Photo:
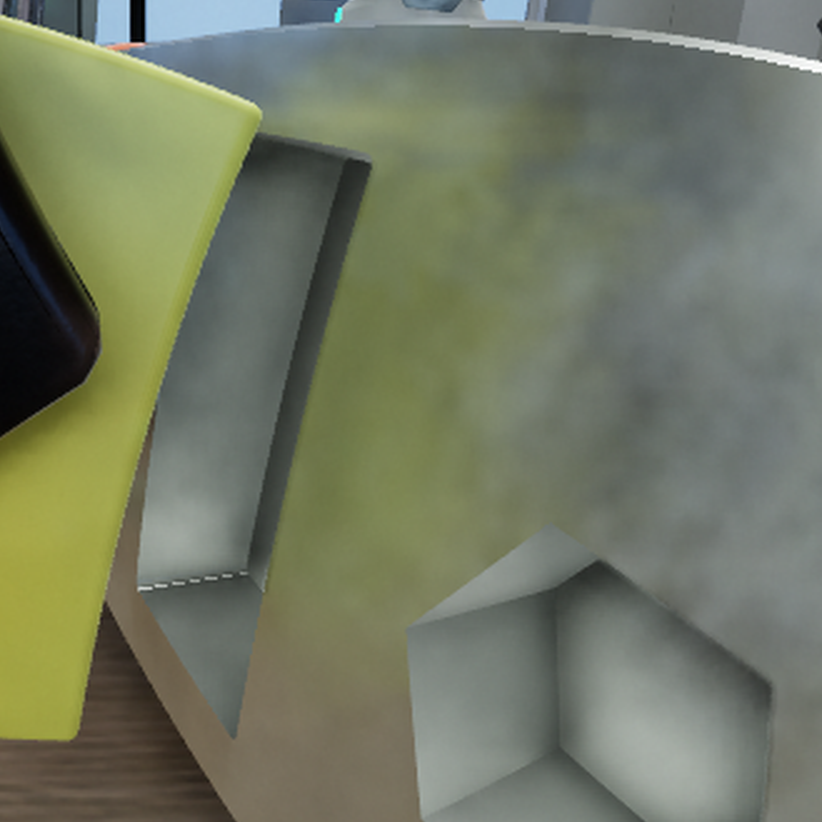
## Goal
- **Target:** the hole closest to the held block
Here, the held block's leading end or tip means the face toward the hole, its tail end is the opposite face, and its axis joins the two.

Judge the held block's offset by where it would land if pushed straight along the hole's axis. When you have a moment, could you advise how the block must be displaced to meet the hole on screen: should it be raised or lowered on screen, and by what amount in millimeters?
Lowered, 2 mm
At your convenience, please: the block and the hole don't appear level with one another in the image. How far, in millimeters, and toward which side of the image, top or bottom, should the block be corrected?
Toward the bottom, 2 mm
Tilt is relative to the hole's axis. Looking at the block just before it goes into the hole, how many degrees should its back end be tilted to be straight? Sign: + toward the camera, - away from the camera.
+6°
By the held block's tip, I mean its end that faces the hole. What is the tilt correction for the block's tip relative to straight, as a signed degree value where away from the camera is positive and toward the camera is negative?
+6°
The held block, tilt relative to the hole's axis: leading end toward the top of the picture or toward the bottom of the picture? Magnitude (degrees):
11 deg down
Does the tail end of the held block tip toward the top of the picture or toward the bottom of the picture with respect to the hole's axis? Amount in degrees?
11 deg up
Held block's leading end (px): (114, 410)
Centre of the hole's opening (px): (211, 432)
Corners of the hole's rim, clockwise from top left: (217, 125), (375, 154), (235, 743), (136, 587)
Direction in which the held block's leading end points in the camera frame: [0.75, 0.12, 0.64]
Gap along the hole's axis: 10 mm
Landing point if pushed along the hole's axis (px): (210, 408)
